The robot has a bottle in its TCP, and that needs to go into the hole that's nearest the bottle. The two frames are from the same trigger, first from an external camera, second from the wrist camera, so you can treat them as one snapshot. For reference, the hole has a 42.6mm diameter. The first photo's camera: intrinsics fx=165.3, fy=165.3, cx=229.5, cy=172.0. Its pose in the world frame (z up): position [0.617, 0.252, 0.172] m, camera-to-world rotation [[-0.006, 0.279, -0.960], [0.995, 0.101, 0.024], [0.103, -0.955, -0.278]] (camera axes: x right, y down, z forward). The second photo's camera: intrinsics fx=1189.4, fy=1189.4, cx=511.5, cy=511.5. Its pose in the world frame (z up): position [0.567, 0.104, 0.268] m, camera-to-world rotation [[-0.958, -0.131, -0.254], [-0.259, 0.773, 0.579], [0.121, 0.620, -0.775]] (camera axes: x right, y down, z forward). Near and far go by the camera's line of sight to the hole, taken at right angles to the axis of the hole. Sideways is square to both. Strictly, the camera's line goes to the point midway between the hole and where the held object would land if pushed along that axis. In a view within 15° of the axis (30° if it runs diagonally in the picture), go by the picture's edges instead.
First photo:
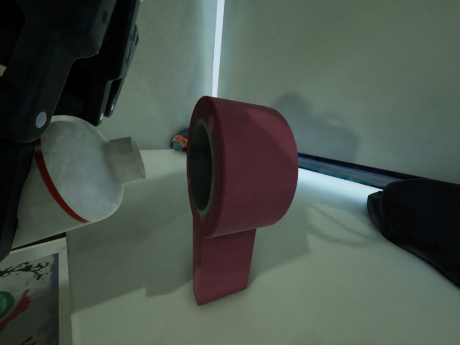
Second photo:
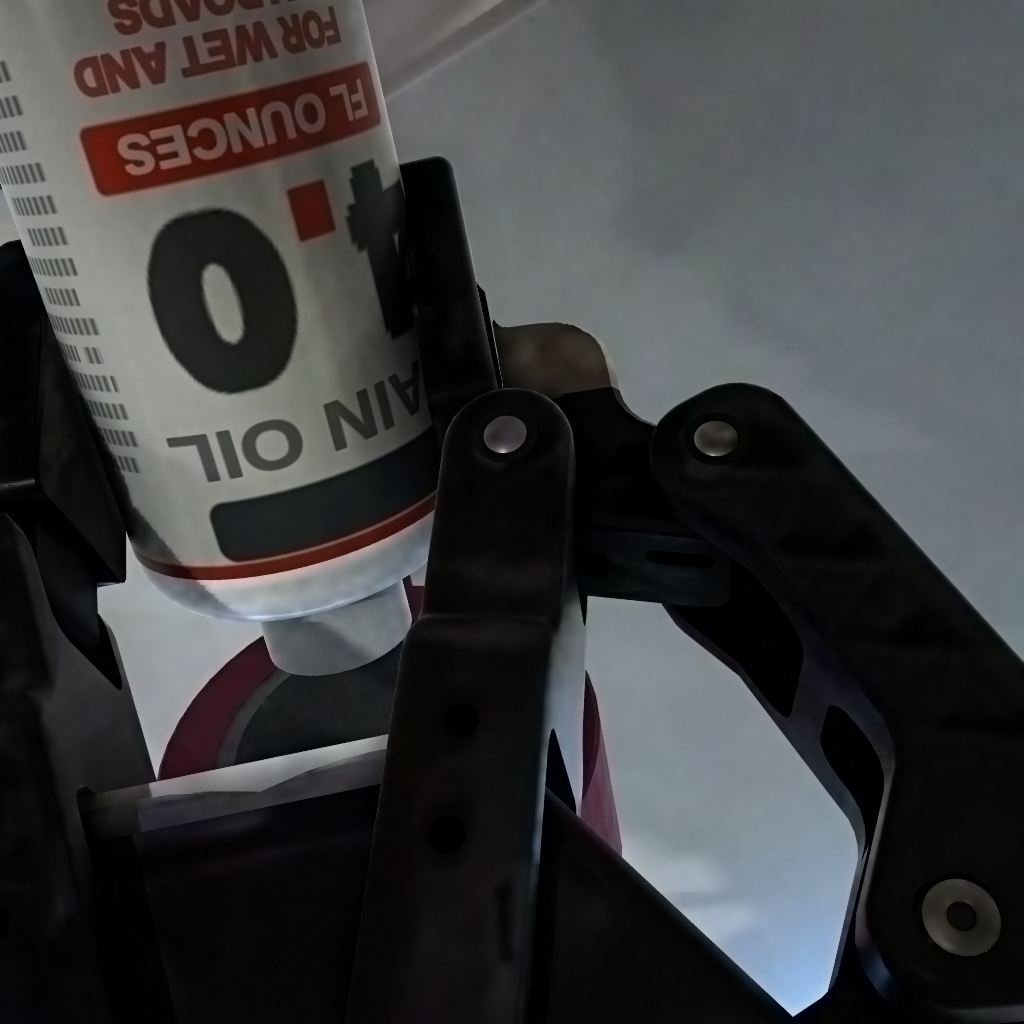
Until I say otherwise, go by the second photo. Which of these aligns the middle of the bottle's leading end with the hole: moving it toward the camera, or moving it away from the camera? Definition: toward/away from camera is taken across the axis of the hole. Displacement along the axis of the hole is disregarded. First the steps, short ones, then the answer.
The second photo: leading end at x=341, y=636, hole at x=374, y=740
The first photo: leading end at x=139, y=157, hole at x=198, y=167
Let g be the gap along the axis, d the offset away from the second photo's camera, and s the offset to the right in the second photo
s ≈ 0.6 mm
In the second photo it looks 14.1 mm out along the axis: 0.67 g + 0.74 d = 14.1
In the first photo it looks 25.4 mm out along the axis: 0.97 g + 0.01 d + 0.24 s = 25.4
Solving: g = 26.1 mm, d = -4.6 mm
=> Away

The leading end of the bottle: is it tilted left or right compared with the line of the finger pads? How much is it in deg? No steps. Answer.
0 deg

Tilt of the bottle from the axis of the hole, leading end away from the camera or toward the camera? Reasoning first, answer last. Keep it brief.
If it were straight, the bottle would be seen about 47° from end-on
It's seen about 62° from end-on
Its rear end leans 62 - 47 = 15° away from the camera, so its leading end points toward the camera
=> Toward

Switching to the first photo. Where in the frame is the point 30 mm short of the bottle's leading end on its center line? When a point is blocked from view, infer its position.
x=52, y=177

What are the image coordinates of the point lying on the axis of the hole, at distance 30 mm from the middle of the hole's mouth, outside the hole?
x=129, y=168

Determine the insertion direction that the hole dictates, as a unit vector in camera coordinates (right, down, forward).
[0.91, -0.02, 0.42]

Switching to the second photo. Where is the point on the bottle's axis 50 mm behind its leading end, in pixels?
x=233, y=263

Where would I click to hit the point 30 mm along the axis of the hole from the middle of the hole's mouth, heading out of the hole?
x=321, y=595

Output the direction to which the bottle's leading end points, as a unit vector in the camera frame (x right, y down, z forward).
[0.19, 0.89, 0.40]

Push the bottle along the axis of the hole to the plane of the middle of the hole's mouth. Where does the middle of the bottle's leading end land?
x=386, y=761

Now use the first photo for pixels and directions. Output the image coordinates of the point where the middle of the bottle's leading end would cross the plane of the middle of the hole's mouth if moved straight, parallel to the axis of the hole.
x=198, y=158

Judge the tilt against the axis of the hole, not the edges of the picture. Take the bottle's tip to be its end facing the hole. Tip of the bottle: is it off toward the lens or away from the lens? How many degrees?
Toward the lens, 4°

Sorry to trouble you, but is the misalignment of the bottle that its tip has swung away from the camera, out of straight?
No
